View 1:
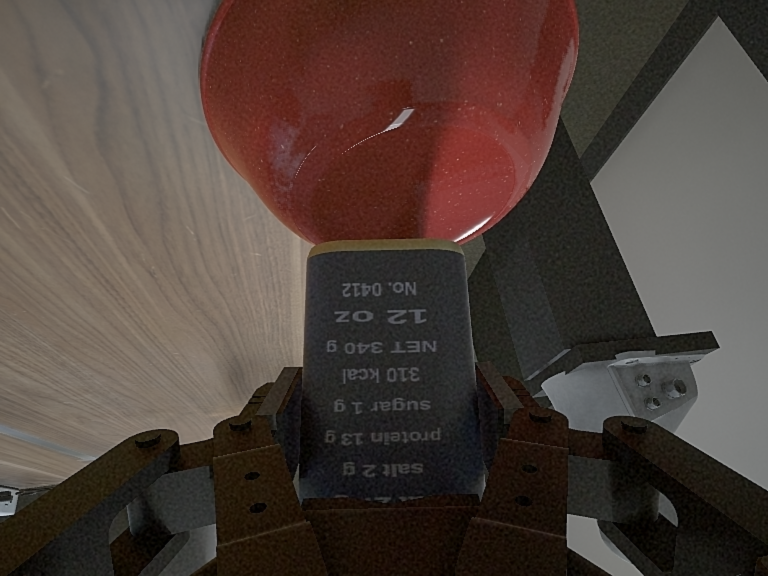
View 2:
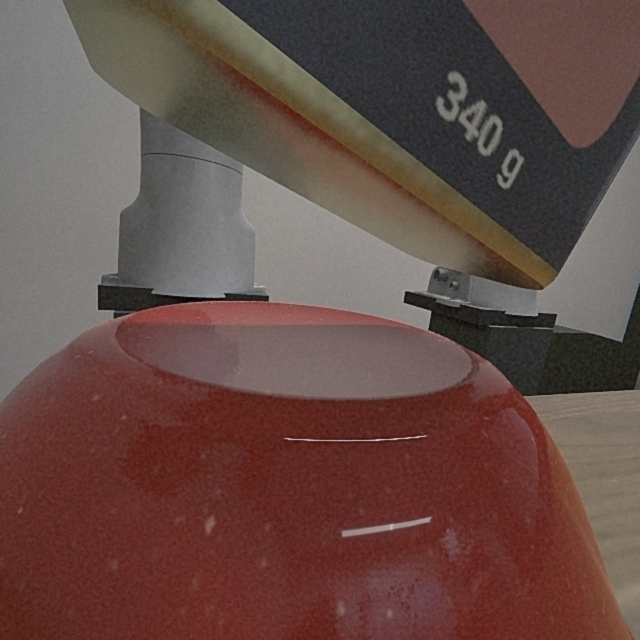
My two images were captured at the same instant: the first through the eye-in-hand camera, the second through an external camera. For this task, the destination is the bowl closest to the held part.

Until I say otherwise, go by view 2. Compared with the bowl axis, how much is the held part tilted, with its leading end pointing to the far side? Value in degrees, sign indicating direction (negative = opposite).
-1
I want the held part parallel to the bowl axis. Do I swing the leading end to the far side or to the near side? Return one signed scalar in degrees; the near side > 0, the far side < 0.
-1
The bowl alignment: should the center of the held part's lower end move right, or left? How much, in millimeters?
left, 7.2 mm
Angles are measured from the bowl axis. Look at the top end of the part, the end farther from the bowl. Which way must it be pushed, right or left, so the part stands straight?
Left
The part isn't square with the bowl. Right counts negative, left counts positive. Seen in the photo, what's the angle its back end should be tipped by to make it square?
17°
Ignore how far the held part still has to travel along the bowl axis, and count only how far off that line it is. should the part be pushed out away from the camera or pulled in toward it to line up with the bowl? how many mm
pushed out away from the camera, 13.9 mm
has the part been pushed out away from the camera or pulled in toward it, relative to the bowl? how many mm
pulled in toward the camera, 13.9 mm
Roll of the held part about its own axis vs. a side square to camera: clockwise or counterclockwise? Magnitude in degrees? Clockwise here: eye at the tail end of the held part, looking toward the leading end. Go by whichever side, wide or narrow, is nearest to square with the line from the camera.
counterclockwise, 29°
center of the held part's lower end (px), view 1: [384, 275]
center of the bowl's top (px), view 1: [411, 205]
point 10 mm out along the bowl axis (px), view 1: [416, 225]
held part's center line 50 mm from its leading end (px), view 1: [388, 413]
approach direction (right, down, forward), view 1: [-0.15, -0.88, 0.45]
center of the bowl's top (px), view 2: [302, 329]
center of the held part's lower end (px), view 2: [349, 203]
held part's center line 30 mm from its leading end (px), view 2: [414, 48]
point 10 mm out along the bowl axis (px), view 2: [306, 291]
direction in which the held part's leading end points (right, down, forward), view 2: [-0.39, 0.91, 0.16]
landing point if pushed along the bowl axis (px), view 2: [331, 347]
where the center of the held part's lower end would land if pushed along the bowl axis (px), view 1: [373, 209]
